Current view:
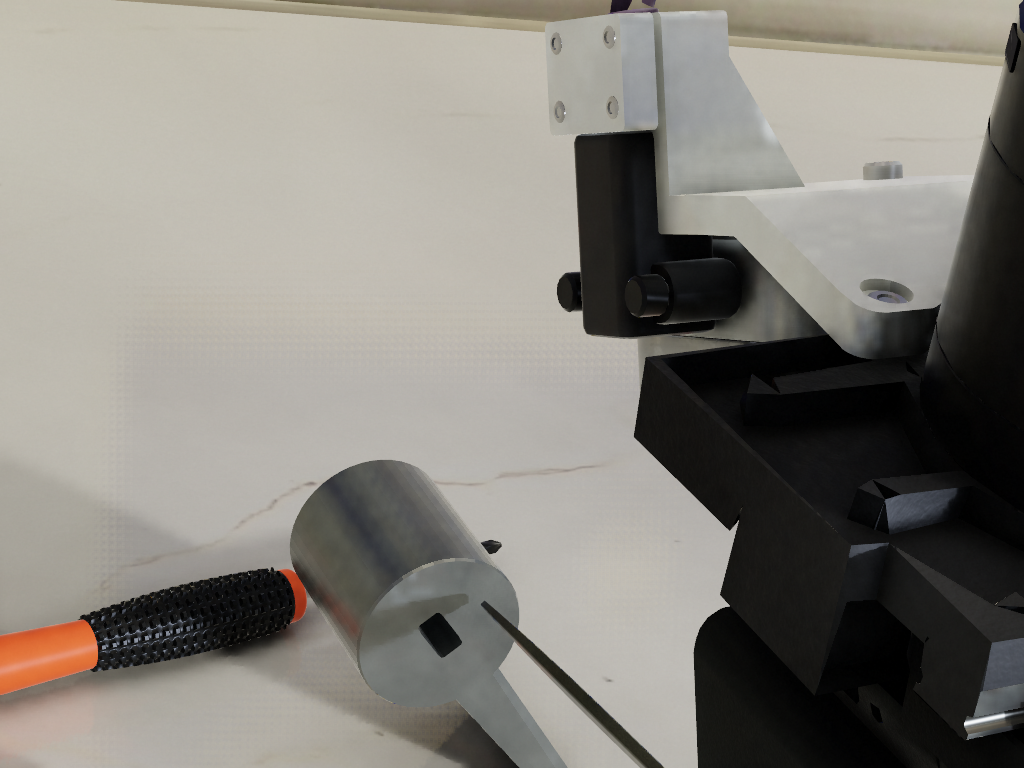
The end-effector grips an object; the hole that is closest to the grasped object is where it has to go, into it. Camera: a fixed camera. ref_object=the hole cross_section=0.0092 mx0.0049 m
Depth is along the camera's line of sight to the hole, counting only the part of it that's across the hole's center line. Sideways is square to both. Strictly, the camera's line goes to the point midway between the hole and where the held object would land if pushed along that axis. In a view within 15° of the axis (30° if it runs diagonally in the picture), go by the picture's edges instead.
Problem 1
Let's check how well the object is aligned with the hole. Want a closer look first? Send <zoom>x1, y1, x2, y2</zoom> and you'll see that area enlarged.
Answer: <zoom>350, 500, 570, 720</zoom>
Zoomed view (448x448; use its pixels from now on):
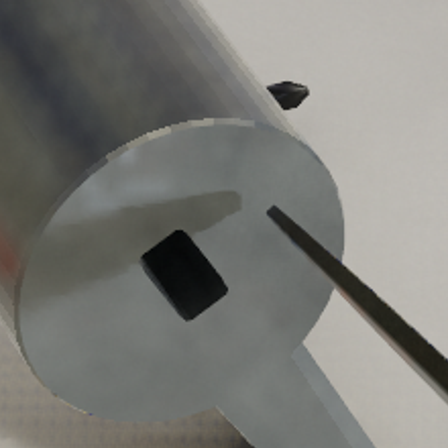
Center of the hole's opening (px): (183, 275)
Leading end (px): (274, 214)
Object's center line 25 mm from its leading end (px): (408, 344)
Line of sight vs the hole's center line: 41°
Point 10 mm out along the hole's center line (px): (228, 339)
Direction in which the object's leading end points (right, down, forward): [-0.44, -0.35, 0.82]
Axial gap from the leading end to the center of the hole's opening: 4.0 mm
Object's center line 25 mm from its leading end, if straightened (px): (394, 377)
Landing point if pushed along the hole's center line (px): (255, 189)
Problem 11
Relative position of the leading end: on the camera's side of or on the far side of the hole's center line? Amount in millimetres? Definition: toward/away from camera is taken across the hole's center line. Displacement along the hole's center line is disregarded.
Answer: Camera's side, 3.1 mm
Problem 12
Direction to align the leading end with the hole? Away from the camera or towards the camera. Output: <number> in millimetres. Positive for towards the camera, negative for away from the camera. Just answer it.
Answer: -3.1
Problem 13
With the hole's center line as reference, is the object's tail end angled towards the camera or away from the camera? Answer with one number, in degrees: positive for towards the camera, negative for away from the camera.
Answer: 4
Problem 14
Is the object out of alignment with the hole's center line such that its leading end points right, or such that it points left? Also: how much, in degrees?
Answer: Left, 6°
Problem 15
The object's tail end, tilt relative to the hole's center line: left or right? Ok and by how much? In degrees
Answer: Right, 6°
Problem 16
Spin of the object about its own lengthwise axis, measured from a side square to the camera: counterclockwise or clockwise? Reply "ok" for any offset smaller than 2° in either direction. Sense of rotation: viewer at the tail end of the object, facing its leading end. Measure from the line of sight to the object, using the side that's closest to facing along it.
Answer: Clockwise
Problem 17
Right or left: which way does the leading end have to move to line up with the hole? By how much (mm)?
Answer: Left, 9.3 mm
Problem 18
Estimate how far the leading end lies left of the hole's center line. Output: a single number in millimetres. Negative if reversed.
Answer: -9.3
